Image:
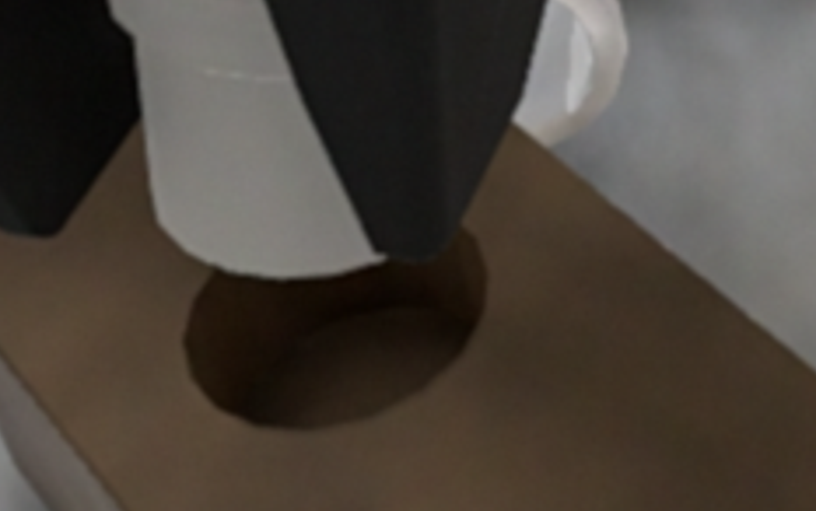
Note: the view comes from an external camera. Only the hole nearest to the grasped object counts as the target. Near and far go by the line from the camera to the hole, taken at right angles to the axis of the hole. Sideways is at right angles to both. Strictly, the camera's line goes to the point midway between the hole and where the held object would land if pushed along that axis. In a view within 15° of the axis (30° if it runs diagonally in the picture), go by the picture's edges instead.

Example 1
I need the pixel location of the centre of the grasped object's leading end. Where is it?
(306,190)
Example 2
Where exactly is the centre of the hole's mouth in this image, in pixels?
(336,306)
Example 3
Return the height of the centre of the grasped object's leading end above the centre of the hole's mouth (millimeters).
10 mm
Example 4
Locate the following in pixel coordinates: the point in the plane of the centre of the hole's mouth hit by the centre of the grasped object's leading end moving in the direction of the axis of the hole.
(344,305)
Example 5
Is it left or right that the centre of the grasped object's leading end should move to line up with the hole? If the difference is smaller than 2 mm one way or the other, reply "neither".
neither
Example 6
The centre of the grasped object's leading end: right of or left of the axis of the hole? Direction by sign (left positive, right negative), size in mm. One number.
0
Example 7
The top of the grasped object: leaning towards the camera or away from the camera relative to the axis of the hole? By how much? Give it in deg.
away, 5 deg
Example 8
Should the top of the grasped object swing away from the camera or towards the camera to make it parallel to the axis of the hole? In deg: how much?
towards, 5 deg
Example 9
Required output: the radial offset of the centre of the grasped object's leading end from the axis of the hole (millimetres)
0 mm
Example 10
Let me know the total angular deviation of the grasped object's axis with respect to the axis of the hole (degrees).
13 deg
